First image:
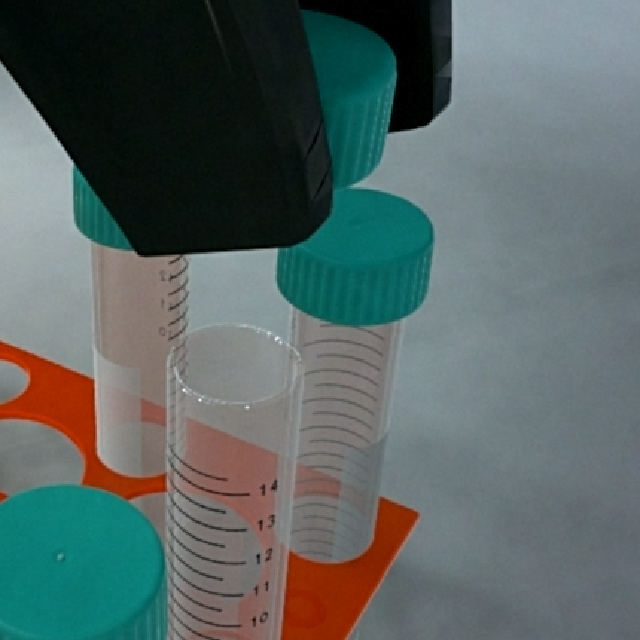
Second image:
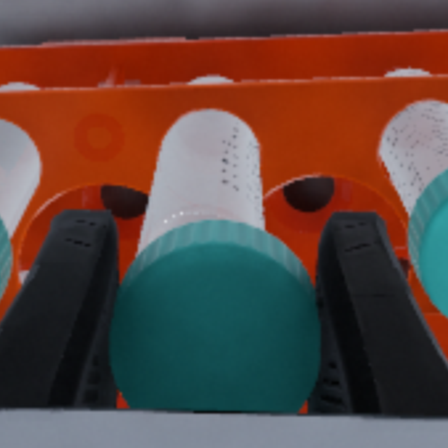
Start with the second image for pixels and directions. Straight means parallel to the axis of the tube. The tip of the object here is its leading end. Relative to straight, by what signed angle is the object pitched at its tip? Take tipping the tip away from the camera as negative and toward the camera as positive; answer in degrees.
-3°
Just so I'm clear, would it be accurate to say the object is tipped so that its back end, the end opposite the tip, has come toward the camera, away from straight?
Yes
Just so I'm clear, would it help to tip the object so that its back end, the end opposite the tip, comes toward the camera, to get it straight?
No
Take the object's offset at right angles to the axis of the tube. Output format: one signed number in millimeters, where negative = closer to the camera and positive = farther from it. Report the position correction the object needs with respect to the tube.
4.8
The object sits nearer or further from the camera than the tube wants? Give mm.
Nearer, 4.8 mm.
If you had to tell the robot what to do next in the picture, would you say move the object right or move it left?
I'd say move it left.
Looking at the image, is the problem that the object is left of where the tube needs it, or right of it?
It's right of it.
